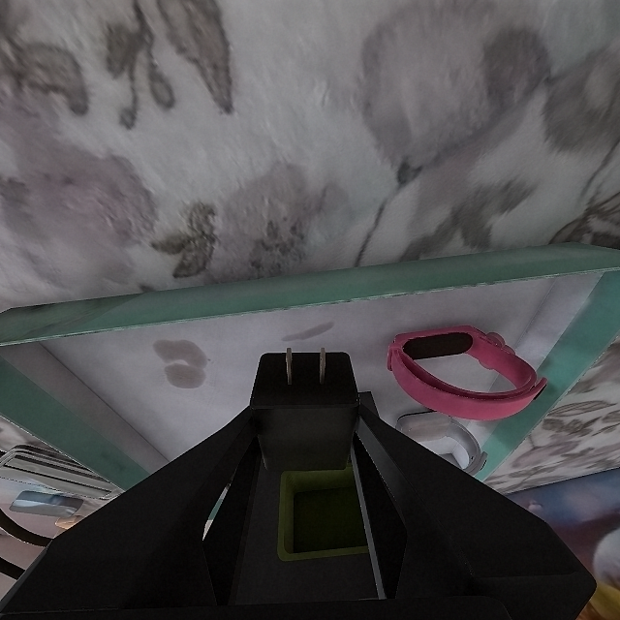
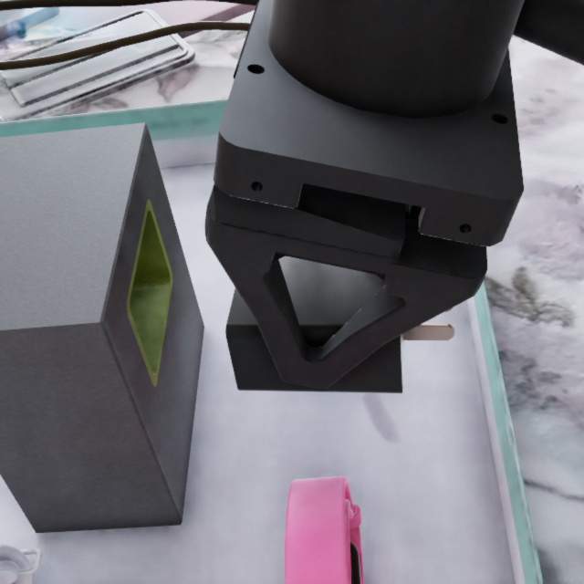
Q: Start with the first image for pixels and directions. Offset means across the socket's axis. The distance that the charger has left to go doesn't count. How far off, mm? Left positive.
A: 3.7 mm
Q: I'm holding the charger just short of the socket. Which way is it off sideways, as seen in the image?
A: Left.
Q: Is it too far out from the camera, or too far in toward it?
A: Too far out from the camera, 22.4 mm.
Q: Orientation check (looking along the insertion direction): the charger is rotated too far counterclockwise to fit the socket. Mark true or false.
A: False
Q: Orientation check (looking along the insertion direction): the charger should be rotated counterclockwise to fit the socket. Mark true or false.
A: True
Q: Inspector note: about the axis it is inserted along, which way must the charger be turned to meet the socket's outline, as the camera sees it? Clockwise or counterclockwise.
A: counterclockwise
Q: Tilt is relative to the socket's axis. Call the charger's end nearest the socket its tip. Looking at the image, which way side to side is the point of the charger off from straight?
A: Left
